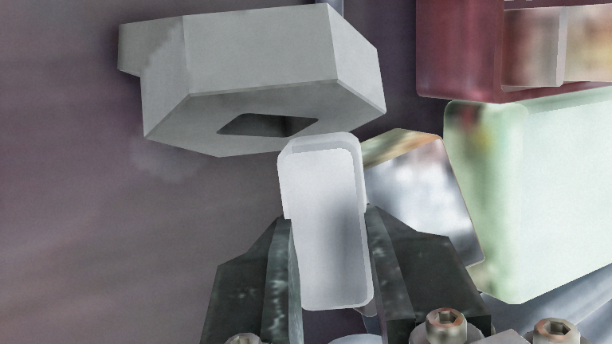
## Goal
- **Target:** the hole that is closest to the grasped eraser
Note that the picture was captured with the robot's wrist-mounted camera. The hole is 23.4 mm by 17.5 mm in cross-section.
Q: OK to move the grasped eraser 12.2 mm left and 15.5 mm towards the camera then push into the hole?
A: Not yet. That move goes the wrong way. Tilt the grasped eraser's back end 26° towards the camera, pivoting on its leading end. Twist it 43° clockwise, as seen from its back end. Shift the grasped eraser 12.2 mm left and 15.5 mm away from the camera. Then slide it straight in.
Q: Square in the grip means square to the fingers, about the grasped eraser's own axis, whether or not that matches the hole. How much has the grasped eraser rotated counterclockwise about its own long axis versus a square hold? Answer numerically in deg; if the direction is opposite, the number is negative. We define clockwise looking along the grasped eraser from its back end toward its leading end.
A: 8
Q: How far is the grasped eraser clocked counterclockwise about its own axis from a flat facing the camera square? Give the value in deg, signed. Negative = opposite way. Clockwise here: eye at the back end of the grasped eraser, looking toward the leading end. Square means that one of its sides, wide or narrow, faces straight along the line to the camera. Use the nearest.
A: 7
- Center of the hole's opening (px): [267, 126]
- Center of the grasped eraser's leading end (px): [318, 138]
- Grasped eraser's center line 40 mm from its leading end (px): [337, 292]
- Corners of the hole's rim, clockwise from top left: [213, 133], [242, 112], [322, 118], [288, 137]
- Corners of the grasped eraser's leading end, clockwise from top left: [287, 136], [355, 129], [352, 140], [278, 147]
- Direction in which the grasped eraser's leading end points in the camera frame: [-0.13, -0.96, -0.24]
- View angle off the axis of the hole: 73°
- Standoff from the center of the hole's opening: 9.1 mm
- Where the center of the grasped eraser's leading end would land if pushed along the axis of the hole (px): [313, 101]
